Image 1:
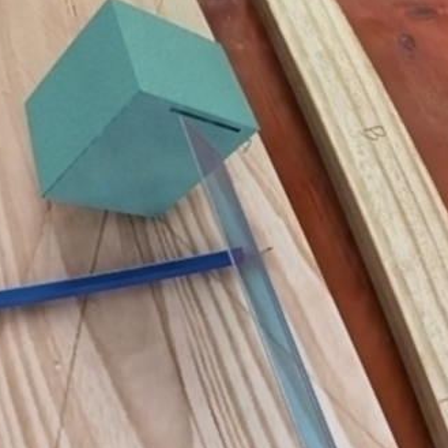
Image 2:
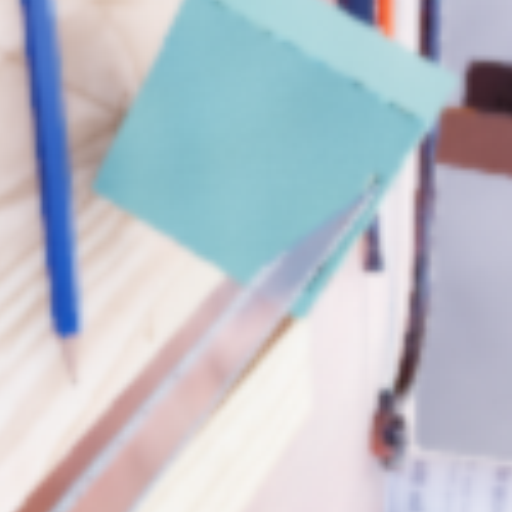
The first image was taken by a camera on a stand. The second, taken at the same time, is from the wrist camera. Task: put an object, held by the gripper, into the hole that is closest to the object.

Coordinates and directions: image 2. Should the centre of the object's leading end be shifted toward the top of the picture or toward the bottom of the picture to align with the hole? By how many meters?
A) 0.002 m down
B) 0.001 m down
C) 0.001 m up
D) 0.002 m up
A

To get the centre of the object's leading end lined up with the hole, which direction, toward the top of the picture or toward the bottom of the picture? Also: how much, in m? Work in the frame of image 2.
0.002 m down

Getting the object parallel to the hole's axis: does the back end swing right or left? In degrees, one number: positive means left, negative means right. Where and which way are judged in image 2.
0

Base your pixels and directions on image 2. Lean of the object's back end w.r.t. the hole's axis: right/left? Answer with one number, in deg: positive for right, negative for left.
0

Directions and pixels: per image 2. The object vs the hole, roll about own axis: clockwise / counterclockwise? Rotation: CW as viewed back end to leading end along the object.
clockwise

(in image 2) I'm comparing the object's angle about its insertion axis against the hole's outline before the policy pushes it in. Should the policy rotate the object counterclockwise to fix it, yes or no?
Yes.

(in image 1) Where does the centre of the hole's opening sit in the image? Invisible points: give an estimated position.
(207, 120)

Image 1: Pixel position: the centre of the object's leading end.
(201, 136)

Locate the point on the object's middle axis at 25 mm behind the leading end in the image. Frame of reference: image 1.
(224, 198)

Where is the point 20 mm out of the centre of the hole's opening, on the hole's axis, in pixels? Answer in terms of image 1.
(226, 168)

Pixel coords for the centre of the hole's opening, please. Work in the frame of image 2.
(340, 233)

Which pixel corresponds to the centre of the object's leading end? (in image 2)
(320, 227)

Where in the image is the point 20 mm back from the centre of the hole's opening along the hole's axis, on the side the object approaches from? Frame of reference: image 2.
(318, 262)

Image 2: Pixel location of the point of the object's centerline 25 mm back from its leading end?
(291, 263)

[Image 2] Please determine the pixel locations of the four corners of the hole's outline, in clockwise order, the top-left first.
(375, 170), (382, 174), (308, 292), (301, 288)

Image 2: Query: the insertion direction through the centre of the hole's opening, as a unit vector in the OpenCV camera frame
[0.41, -0.35, 0.84]

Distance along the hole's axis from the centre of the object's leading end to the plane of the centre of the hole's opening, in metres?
0.004 m

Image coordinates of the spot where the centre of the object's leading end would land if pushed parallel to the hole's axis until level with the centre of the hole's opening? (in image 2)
(324, 221)

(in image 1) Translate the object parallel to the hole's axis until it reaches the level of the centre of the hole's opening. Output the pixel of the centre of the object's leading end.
(197, 128)

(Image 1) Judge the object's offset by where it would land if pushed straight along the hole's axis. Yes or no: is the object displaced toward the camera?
No

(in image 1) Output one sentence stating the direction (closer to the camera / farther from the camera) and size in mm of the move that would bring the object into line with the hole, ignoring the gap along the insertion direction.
Move it 2 mm closer to the camera.

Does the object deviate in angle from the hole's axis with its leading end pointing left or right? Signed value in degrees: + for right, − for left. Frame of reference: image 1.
0
